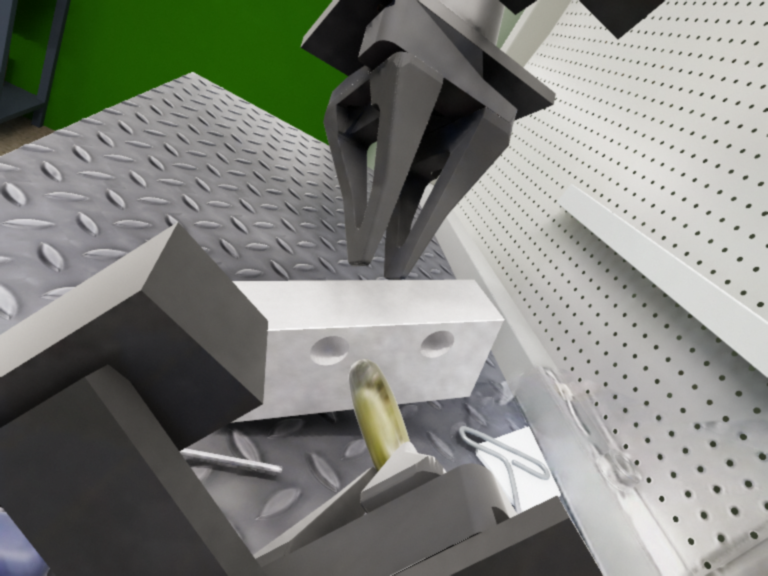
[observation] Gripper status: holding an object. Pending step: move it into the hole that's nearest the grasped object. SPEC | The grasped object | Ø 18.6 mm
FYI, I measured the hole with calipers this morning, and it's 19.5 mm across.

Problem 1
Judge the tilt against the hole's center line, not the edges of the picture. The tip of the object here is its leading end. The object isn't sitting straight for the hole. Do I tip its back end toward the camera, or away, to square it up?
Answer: Toward
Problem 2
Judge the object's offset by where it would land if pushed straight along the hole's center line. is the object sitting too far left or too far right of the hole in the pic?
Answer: too far right
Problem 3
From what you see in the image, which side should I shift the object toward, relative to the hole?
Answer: The left
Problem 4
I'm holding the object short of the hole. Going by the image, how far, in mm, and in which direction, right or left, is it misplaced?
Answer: 12 mm, right
